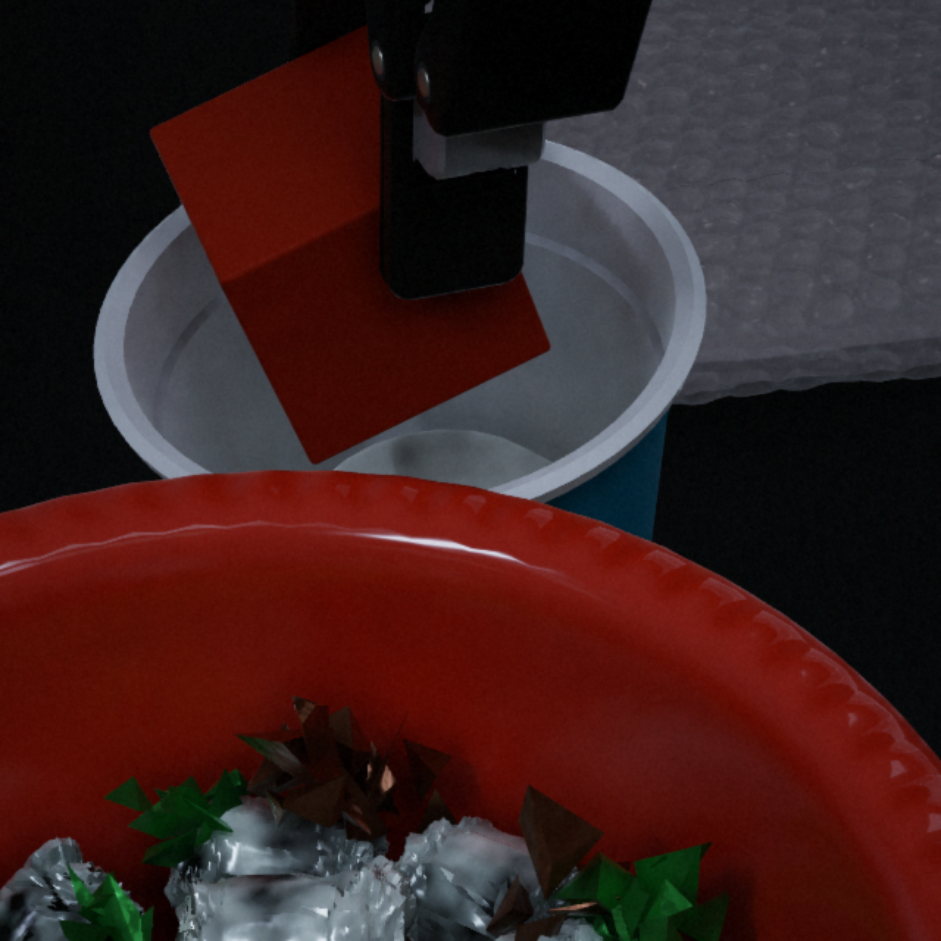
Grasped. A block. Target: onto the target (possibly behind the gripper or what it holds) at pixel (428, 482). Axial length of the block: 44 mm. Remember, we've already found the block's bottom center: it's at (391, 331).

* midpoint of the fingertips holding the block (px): (401, 202)
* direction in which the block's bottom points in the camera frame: [0.29, 0.65, 0.71]
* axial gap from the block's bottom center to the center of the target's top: 31 mm
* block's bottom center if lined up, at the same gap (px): (410, 348)
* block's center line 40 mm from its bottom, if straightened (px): (364, 141)
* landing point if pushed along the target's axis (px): (411, 464)

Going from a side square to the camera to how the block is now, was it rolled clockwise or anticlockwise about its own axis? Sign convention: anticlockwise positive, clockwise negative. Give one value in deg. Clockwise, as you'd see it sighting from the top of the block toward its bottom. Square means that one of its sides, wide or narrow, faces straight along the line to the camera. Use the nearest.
2.5

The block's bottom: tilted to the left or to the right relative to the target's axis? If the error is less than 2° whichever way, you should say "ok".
right

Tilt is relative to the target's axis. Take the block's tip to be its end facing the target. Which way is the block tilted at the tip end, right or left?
Right

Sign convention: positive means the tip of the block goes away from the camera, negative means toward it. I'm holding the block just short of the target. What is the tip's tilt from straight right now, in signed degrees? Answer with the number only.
2.4

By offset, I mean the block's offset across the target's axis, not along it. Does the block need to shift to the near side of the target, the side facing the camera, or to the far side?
near

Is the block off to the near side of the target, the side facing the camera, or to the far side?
far

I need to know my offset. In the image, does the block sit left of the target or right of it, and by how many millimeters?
Left of it, 3 mm
